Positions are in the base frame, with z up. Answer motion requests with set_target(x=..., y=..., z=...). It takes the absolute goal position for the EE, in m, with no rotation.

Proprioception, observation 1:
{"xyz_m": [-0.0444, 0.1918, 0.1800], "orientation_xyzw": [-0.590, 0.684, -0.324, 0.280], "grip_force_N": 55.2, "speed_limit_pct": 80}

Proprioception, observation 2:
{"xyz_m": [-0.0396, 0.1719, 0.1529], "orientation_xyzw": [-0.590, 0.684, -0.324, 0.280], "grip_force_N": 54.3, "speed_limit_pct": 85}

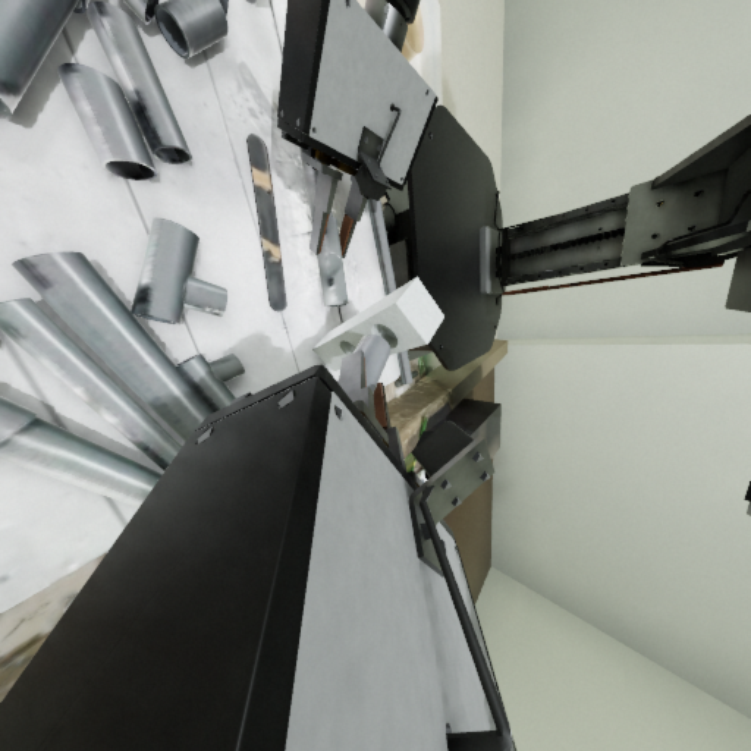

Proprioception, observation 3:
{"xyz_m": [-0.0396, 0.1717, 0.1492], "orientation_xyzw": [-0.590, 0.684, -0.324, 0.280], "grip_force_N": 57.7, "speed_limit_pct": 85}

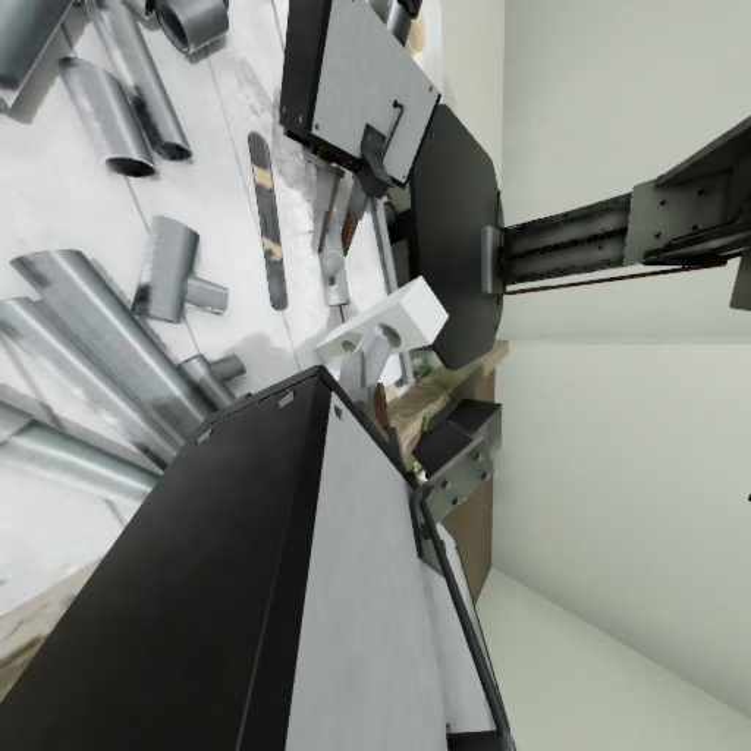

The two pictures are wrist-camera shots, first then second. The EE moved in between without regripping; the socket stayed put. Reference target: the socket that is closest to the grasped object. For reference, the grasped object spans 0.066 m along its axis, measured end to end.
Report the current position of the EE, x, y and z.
[-0.0396, 0.1717, 0.1492]
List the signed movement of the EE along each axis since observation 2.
[0.0000, -0.0002, -0.0037]
